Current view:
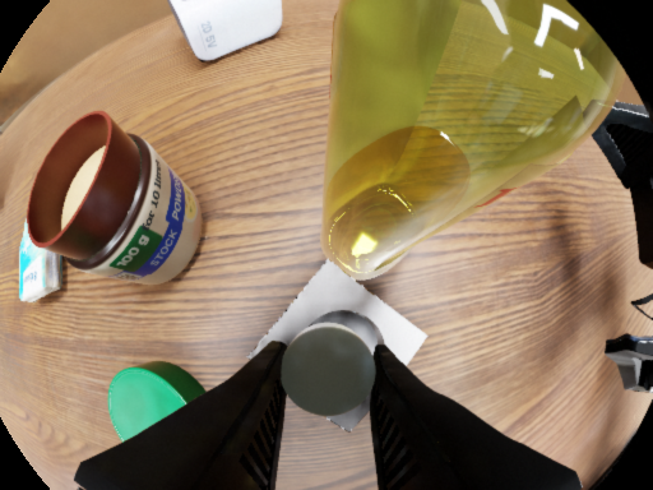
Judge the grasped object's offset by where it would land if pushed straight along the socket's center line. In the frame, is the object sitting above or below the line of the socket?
Below
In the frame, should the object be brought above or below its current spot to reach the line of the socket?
Above
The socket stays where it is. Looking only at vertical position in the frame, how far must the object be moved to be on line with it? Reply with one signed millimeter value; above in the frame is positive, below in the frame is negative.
+4 mm
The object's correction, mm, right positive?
7 mm
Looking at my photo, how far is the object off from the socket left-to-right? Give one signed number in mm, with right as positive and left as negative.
-7 mm
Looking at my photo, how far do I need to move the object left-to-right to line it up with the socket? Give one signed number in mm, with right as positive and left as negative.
+7 mm
